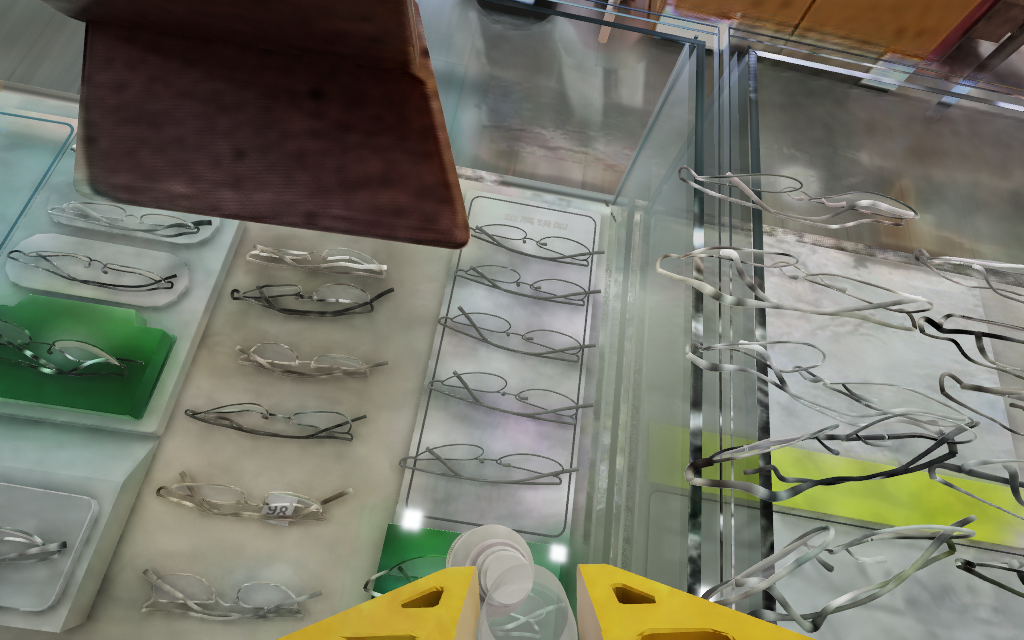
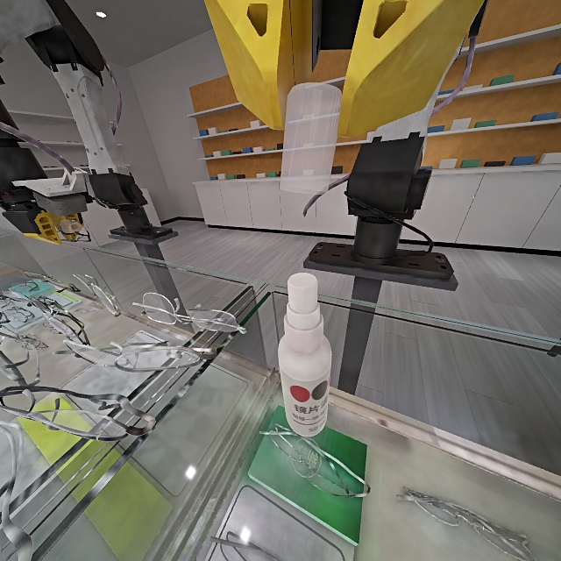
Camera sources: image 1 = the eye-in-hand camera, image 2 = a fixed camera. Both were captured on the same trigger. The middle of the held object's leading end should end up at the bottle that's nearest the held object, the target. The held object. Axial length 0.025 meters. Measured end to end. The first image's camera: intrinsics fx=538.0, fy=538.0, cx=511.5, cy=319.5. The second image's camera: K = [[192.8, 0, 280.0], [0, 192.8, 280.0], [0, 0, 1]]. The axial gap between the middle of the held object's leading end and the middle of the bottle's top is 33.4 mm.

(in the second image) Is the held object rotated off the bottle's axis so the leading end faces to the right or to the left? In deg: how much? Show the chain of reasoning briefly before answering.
Leading end at x=303, y=190
20 mm back along its center line: x=313, y=115
If it were straight, that would be at x=302, y=115
The difference has a component of 10.3 px to the right
At about 3.49 px/mm, that's 10.3 / 3.49 = 3.0 mm
Its tail end leans asin(3.0 / 20) = 9° that way, so its leading end points to the left
Answer: left, 9°
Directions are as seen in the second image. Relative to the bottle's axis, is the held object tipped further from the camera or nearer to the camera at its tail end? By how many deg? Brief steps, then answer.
Leading end at x=303, y=190
20 mm back along its center line: x=313, y=115
If it were straight, that would be at x=302, y=115
The difference has a component of 0.4 px further from the camera
At about 0.68 px/mm, that's 0.4 / 0.68 = 0.6 mm
Its tail end leans asin(0.6 / 20) = 2° that way, so its leading end points nearer to the camera
Answer: further, 2°
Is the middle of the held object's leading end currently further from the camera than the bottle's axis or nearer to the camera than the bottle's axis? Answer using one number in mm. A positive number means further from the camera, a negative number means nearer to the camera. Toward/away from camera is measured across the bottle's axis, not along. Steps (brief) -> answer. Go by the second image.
Leading end at x=303, y=190, bottle at x=302, y=279
Gap along the axis ≈ 33.4 mm
Pushed straight on, it lands at x=303, y=274
Its miss has a component of 4.3 px further from the camera
Scale that way ≈ 1.2 px/mm
Offset = 4.3 / 1.2 = 3.6 mm
Answer: 3.6
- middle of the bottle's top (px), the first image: x=508, y=578
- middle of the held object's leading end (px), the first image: x=526, y=608
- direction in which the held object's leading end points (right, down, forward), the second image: [-0.08, 0.86, 0.51]
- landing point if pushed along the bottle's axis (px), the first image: x=508, y=594
